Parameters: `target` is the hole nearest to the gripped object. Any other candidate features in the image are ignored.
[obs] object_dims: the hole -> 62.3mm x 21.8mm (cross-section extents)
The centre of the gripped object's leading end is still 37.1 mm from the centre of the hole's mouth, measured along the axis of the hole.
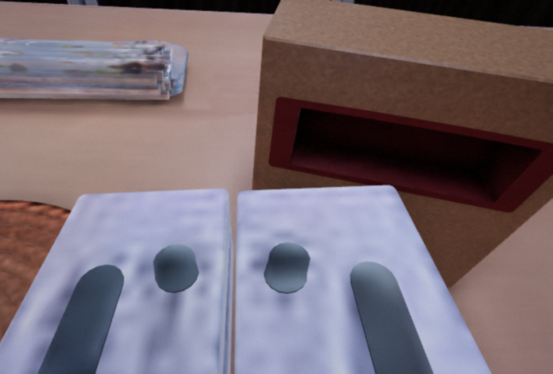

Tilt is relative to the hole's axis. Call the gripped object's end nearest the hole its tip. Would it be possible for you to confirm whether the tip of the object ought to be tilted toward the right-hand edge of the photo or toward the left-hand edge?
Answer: It ought to be tilted toward the right-hand edge.

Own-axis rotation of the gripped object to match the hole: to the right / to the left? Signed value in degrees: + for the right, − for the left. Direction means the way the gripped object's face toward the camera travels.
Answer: 4

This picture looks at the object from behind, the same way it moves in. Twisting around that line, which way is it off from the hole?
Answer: Counterclockwise.

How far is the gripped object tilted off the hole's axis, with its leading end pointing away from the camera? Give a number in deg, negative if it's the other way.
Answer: 4

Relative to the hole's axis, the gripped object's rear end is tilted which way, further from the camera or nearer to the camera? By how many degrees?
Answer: nearer, 4 degrees

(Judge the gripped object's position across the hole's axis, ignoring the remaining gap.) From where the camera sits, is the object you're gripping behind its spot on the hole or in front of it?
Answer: In front

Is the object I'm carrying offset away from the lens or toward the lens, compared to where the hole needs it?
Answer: It's offset toward the lens.

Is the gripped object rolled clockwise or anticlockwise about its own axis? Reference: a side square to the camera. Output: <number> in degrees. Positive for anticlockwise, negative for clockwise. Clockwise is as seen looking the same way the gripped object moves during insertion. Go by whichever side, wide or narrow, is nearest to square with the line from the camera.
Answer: 2

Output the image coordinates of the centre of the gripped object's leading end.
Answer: (240, 220)

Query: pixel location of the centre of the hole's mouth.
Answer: (401, 157)

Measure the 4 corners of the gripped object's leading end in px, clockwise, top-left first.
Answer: (81, 189), (394, 182), (370, 245), (112, 252)

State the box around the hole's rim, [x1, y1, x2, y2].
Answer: [289, 106, 544, 203]

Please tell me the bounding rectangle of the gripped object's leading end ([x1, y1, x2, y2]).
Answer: [81, 182, 394, 252]

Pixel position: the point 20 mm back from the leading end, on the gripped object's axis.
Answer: (240, 309)

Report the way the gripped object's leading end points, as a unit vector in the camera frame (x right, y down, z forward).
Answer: [-0.03, -0.67, 0.74]

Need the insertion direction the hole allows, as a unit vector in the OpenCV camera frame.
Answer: [0.22, -0.71, 0.66]

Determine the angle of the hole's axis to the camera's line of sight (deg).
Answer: 41 degrees

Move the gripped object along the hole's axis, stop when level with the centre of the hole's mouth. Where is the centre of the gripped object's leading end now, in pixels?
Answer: (273, 119)

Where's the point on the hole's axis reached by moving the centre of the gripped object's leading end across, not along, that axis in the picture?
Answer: (415, 272)
